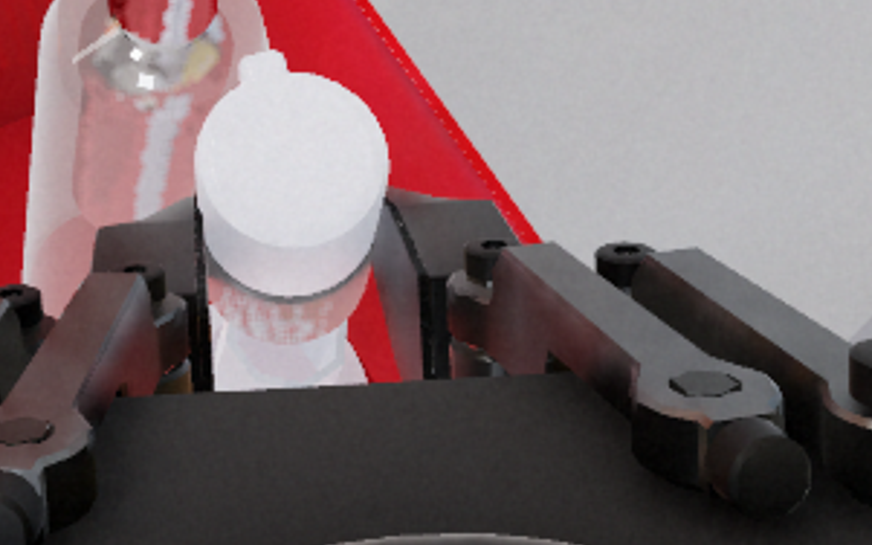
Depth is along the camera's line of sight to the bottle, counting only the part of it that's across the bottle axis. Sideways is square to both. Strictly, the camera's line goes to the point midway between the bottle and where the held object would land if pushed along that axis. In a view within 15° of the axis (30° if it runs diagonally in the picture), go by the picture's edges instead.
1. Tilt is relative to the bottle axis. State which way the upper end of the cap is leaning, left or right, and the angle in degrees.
Left, 4 degrees

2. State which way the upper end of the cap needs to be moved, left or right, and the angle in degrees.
Right, 4 degrees

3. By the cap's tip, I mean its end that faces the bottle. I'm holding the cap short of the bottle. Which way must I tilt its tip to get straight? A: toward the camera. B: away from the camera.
A

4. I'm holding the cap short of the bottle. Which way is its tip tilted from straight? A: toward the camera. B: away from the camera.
B

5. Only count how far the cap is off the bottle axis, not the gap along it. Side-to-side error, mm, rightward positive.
-4.0 mm

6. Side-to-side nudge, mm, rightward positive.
4.0 mm

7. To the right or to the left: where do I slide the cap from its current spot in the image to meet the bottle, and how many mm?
To the right, 4.0 mm
